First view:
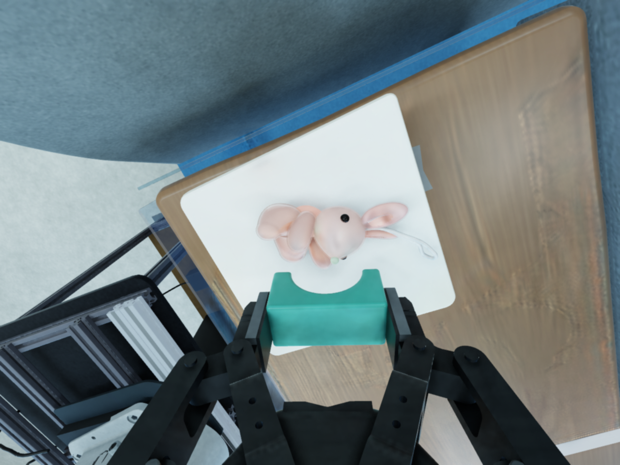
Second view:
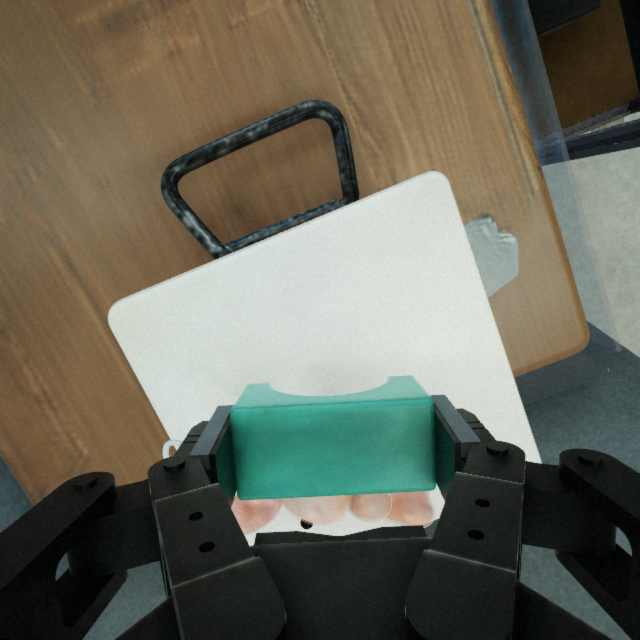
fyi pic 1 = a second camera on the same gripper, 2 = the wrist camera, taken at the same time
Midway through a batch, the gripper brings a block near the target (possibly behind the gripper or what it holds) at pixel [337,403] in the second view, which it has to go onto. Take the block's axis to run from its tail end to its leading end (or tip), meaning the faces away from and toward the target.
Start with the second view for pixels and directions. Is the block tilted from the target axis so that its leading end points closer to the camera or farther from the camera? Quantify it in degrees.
Farther, 7°
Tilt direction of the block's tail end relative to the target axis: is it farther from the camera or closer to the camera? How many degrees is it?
Closer, 7°
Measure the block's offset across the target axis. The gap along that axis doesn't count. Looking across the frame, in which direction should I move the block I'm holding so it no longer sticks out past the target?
To the right.
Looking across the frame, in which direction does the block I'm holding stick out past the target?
To the left.
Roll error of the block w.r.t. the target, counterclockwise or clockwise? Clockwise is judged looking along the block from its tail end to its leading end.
Clockwise
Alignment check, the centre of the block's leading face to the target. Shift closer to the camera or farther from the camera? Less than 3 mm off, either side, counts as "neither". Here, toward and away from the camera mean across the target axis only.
Farther
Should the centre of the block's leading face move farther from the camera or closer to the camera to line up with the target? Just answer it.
Farther
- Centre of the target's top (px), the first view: (322, 251)
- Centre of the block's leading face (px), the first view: (327, 288)
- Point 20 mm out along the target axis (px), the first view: (321, 266)
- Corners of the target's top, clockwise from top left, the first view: (170, 192), (395, 91), (458, 304), (272, 359)
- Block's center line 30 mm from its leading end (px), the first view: (327, 327)
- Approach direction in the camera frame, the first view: [0.05, -0.39, 0.92]
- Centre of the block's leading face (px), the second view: (331, 417)
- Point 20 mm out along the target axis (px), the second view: (339, 424)
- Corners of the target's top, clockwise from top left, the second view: (98, 310), (443, 163), (550, 486), (252, 593)
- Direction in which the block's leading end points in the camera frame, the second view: [0.00, -0.12, 0.99]
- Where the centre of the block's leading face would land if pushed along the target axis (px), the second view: (328, 384)
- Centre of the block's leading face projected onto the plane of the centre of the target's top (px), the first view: (327, 262)
